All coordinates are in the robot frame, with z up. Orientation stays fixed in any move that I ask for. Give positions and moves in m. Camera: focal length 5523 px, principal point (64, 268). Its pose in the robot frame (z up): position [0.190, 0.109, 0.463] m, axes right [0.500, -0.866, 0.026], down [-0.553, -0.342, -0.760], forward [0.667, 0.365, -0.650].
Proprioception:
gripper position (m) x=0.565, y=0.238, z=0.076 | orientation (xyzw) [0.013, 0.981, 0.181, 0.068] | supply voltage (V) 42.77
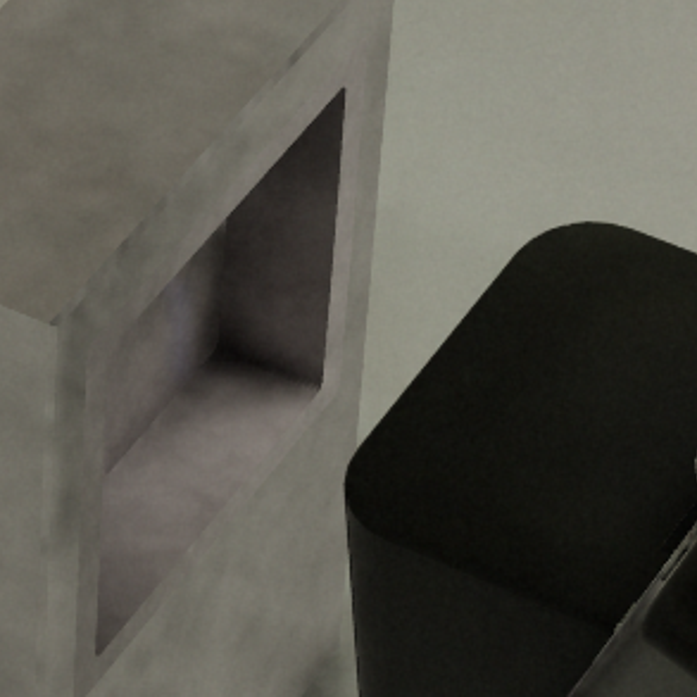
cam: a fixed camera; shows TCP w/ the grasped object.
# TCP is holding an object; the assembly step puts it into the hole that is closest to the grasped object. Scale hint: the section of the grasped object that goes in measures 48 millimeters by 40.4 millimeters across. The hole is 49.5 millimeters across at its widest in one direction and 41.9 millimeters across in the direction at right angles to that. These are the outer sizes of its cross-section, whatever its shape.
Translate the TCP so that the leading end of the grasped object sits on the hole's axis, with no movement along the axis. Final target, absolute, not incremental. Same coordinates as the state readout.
x=0.567, y=0.238, z=0.077
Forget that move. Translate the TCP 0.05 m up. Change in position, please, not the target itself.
x=0.000, y=0.000, z=0.050
